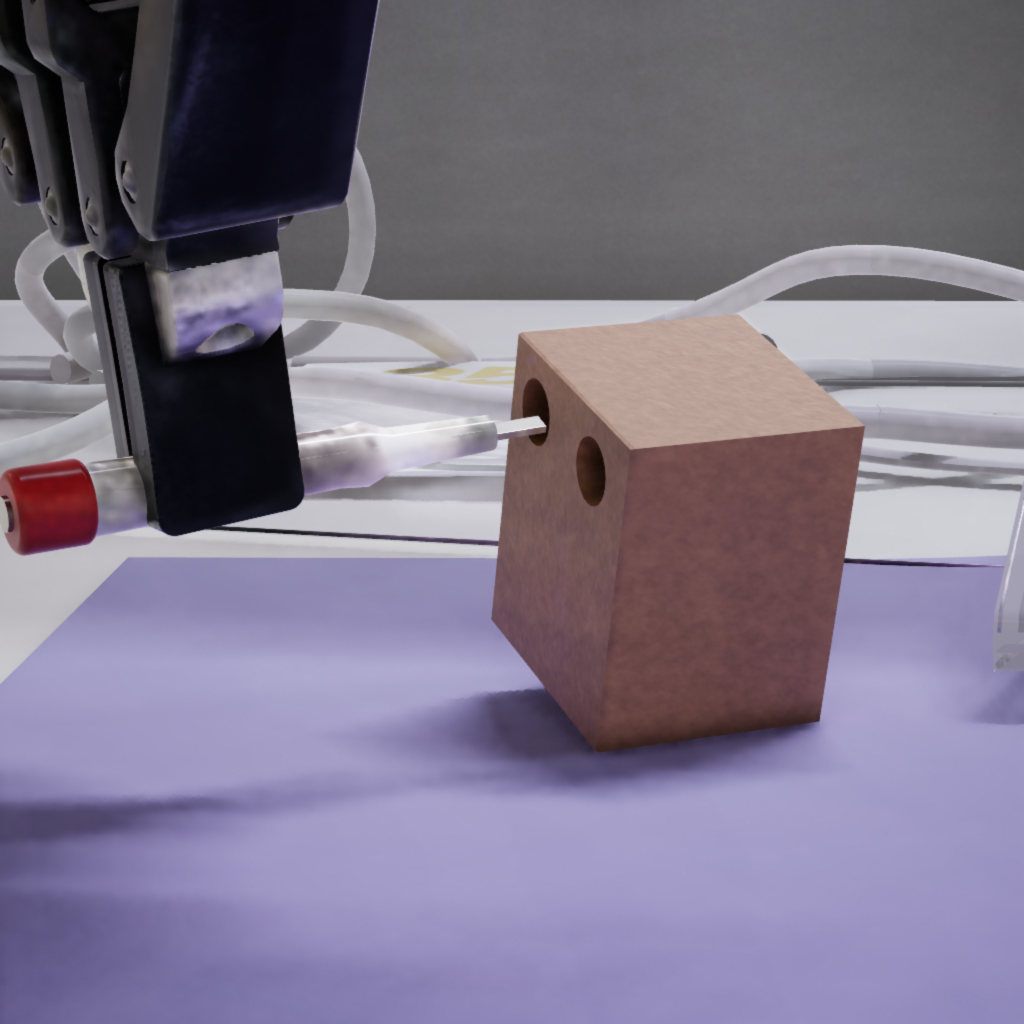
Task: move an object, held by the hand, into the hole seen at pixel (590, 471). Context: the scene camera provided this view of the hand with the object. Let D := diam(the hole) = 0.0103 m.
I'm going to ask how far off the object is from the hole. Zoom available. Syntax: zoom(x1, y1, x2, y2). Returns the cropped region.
zoom(280, 190, 690, 600)
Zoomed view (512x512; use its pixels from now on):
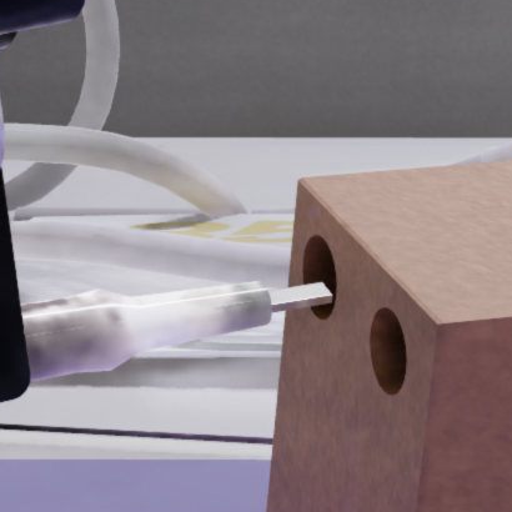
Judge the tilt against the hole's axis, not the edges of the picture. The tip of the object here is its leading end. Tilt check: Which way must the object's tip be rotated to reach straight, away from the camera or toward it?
The tip must be rotated 2° toward the camera.
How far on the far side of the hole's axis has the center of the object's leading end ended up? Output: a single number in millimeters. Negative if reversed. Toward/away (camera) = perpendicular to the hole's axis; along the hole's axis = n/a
5.0
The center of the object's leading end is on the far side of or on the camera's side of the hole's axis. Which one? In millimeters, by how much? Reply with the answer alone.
far side, 5.0 mm
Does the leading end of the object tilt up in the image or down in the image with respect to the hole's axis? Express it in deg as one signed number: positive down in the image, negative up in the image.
-4
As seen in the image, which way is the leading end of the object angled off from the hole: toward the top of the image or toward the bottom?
top
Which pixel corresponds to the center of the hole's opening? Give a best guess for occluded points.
[388, 351]
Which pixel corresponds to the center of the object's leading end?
[327, 292]
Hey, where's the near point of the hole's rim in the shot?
[406, 349]
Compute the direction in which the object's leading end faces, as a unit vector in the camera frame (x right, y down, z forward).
[0.90, -0.16, 0.41]
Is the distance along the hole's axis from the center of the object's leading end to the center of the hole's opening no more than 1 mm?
no
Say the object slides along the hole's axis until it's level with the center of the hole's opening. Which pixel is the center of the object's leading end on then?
[364, 288]
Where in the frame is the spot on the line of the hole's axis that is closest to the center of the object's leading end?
[350, 355]
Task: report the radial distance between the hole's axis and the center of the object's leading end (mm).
9.0 mm
